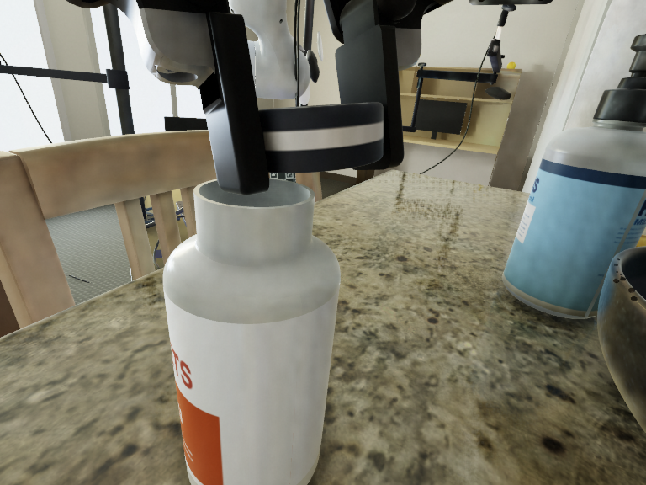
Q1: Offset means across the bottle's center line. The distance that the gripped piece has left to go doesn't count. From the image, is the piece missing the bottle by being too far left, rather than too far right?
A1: No

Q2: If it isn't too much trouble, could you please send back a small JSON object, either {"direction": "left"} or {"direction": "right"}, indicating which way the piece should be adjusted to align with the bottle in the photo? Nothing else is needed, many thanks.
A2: {"direction": "left"}

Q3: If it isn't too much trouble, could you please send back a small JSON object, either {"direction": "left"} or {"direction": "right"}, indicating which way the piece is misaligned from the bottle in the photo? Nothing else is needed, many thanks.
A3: {"direction": "right"}

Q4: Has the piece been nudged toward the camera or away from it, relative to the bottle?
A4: Away from it

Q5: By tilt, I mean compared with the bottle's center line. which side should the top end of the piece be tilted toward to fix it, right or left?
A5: right

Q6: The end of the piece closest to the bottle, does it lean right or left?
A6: It leans right.

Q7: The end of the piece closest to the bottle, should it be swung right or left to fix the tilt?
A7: It should be swung left.
